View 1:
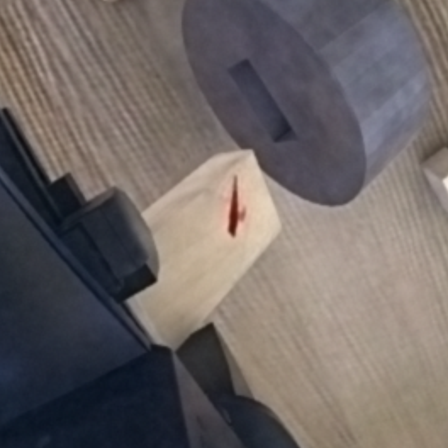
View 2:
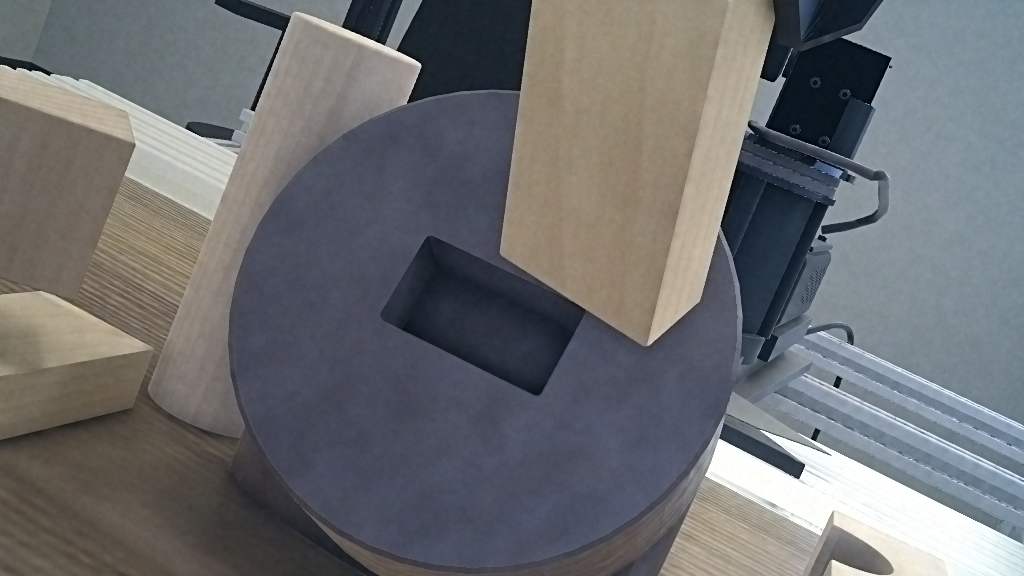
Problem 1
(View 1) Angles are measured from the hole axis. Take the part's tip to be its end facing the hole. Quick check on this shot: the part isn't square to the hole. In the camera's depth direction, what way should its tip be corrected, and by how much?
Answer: Toward the camera, 27°

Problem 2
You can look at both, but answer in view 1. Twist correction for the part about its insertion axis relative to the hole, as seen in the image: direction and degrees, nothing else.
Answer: counterclockwise 12°

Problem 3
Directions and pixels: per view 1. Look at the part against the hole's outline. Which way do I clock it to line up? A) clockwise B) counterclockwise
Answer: B

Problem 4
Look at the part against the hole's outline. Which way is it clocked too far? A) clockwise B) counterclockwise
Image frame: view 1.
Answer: A

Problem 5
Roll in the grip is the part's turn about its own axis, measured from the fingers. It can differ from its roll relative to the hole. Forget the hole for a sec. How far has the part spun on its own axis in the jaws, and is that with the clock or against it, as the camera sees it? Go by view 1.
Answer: 11 degrees with the clock

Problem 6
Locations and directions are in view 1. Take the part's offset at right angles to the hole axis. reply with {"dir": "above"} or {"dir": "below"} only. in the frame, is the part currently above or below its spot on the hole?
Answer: {"dir": "below"}

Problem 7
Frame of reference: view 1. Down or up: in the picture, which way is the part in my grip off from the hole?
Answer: down

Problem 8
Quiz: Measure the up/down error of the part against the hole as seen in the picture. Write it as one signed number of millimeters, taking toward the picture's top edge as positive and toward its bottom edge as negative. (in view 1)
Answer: -21 mm

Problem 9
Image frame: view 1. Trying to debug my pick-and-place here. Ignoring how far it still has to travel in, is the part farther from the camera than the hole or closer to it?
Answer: Closer

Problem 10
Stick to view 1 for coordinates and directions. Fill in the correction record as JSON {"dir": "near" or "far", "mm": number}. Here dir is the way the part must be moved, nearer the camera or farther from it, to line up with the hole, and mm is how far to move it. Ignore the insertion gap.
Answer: {"dir": "far", "mm": 2}

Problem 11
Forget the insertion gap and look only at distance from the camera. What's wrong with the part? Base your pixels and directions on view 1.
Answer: Too close to the camera.
